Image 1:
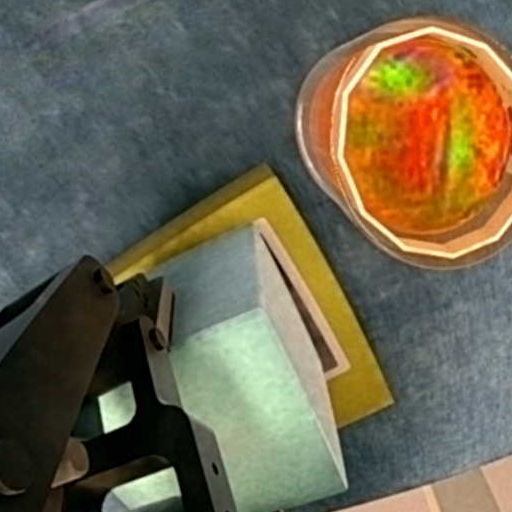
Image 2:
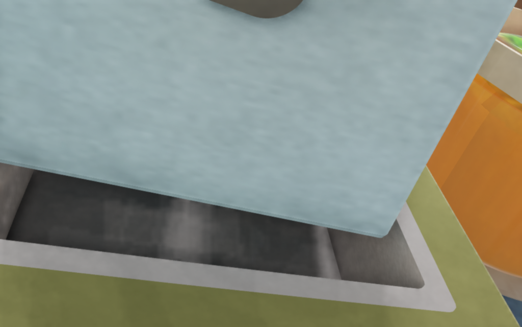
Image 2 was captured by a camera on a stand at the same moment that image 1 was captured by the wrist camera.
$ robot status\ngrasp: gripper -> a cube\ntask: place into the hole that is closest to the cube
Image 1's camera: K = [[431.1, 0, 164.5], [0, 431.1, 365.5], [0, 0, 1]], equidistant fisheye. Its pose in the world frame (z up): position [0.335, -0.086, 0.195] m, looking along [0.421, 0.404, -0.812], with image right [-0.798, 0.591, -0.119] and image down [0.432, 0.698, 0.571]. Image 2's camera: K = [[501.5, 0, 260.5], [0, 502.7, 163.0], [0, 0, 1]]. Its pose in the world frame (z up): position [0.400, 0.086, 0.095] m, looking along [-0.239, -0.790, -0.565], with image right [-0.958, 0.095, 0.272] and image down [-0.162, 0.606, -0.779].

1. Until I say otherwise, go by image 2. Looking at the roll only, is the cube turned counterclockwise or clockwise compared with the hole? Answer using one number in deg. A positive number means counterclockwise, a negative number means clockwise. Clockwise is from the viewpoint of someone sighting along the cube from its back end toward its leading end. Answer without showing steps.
-5
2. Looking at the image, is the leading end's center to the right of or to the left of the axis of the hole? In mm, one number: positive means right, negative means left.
-3
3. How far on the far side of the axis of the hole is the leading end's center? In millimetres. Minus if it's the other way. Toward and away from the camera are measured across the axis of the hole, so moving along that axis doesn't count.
+10
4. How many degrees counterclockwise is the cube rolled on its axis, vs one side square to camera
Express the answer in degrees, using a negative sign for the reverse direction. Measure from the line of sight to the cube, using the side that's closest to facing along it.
+1
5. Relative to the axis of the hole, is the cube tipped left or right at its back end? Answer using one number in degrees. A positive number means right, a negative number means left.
-1
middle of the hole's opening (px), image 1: (228, 343)
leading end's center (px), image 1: (211, 329)
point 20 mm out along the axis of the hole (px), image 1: (228, 370)
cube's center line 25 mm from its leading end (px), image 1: (208, 364)
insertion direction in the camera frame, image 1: [0.12, -0.57, 0.81]
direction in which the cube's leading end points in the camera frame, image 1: [0.13, -0.58, 0.81]
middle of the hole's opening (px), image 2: (211, 131)
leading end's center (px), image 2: (204, 99)
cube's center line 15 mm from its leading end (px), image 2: (218, 36)
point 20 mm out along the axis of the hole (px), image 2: (234, 44)
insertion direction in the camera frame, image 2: [-0.27, 0.78, 0.56]
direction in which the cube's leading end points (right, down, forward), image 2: [-0.26, 0.78, 0.57]
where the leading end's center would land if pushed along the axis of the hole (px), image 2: (202, 105)
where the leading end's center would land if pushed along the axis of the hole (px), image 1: (211, 328)
